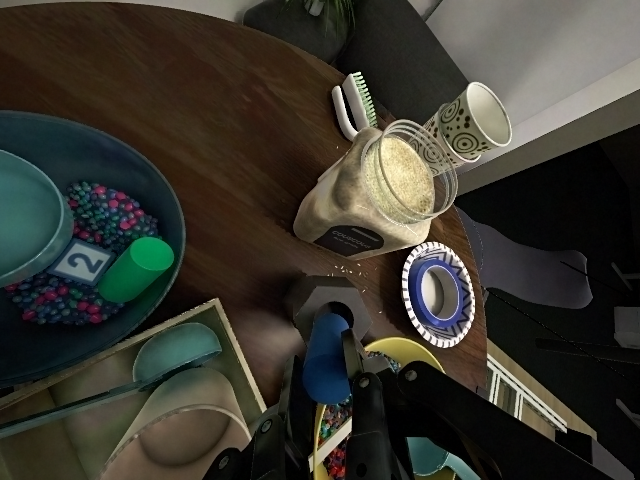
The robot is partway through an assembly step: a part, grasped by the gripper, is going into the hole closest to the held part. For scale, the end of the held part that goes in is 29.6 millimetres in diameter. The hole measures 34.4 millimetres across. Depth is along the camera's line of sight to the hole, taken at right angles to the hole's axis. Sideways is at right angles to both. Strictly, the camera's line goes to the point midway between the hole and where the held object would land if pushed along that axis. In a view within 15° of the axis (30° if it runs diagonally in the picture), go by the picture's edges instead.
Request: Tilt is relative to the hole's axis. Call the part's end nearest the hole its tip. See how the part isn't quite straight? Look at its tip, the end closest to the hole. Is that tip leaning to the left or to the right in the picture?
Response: Right
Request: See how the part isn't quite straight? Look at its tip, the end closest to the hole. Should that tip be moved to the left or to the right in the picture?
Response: Left
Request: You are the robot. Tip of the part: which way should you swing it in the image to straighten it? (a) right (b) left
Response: b
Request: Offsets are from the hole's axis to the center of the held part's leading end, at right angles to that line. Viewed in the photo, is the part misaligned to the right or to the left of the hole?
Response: Left
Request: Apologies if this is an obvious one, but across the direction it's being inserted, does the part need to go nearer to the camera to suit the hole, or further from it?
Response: nearer
